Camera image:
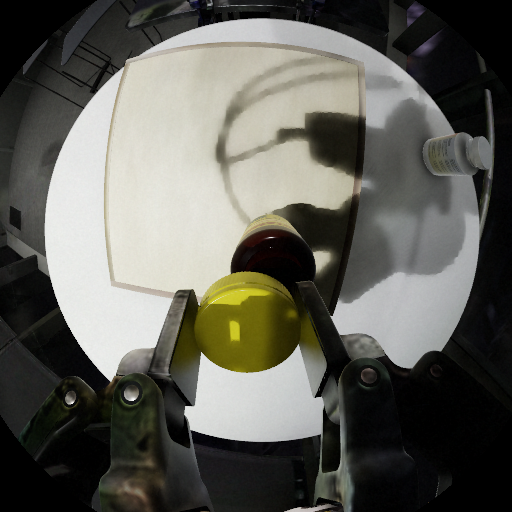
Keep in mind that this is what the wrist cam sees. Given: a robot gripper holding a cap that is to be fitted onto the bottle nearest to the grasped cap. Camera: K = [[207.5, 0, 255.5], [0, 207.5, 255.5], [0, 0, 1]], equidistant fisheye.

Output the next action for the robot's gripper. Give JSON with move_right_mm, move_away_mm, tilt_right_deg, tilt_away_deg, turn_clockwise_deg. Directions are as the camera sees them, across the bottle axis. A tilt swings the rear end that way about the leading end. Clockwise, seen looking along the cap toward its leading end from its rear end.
{"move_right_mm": 12.3, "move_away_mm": -3.9, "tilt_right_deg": -5, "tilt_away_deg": 1, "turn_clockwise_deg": 0}
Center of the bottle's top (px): (275, 288)
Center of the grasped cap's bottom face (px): (247, 316)
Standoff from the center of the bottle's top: 19.5 mm
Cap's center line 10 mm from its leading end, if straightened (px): (245, 331)
